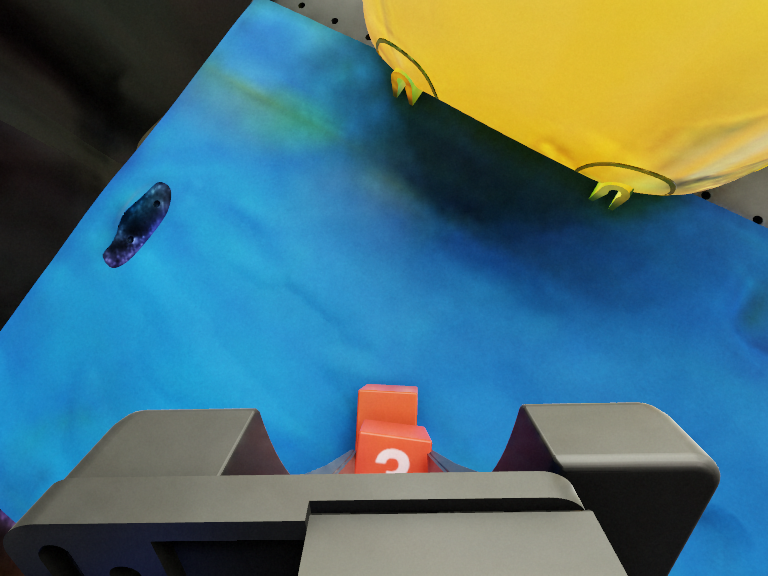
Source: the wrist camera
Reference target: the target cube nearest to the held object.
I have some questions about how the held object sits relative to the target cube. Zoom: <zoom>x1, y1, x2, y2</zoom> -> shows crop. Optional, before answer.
<zoom>260, 326, 510, 576</zoom>
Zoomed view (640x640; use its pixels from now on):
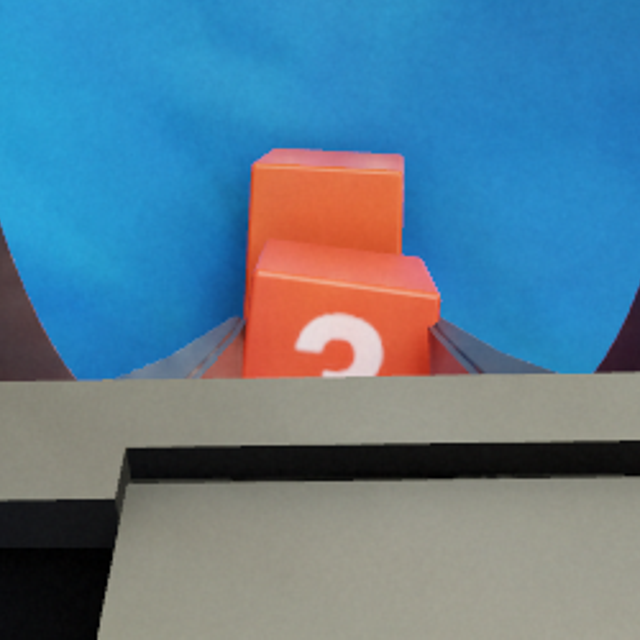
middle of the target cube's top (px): [323, 247]
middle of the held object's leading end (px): [335, 331]
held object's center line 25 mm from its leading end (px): [336, 374]
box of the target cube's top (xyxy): [241, 162, 404, 337]
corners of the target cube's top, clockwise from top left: [250, 162], [404, 170], [400, 337], [241, 325]
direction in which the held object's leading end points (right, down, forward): [0.02, 0.20, 0.98]
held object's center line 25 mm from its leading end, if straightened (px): [323, 379]
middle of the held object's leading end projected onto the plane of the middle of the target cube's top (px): [336, 327]

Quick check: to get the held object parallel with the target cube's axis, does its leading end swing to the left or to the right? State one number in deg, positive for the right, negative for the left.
+4

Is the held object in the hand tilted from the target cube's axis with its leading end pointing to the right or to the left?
left

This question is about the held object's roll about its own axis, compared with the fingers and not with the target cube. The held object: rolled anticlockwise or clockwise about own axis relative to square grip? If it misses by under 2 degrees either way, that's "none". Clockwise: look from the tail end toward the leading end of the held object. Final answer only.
clockwise

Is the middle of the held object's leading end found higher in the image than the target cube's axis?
no

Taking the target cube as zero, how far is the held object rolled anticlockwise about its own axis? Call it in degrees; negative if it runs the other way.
-4

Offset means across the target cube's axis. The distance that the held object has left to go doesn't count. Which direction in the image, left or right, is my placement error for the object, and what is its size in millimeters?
Right, 2.4 mm

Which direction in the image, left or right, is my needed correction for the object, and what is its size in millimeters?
Left, 2.4 mm

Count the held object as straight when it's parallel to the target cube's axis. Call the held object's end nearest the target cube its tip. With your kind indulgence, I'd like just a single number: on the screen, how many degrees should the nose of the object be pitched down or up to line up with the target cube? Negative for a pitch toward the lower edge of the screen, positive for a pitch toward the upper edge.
+2°
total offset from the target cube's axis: 14.5 mm
